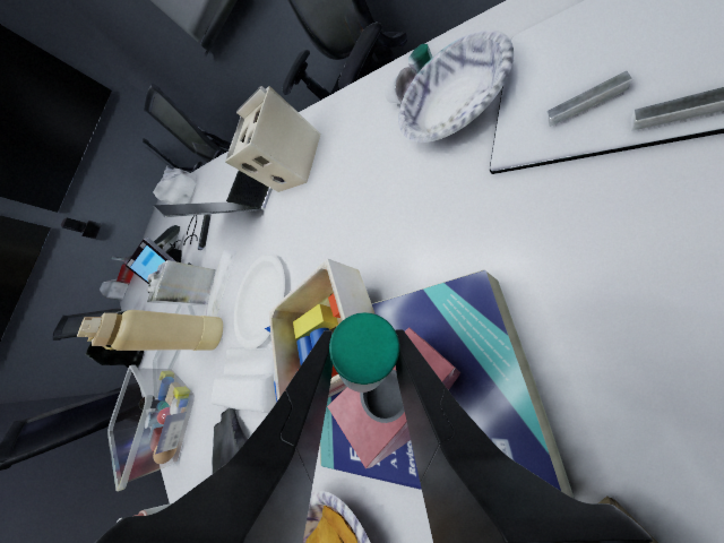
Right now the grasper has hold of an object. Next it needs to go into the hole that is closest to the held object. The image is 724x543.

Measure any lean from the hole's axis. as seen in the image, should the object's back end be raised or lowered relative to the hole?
it should be raised.
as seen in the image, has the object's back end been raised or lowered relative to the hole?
it's been lowered.
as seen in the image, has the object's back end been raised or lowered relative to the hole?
it's been lowered.
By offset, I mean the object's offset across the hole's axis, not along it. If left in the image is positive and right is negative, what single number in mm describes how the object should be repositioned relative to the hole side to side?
-9 mm
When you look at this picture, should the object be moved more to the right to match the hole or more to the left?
right
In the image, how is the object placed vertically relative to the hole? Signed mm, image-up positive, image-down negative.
+9 mm
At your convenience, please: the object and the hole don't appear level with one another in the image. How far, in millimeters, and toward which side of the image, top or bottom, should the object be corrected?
Toward the bottom, 9 mm
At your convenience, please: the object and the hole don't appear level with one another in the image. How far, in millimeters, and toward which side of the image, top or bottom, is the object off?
Toward the top, 9 mm
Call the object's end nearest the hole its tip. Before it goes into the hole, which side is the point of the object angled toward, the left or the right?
It's angled toward the left.
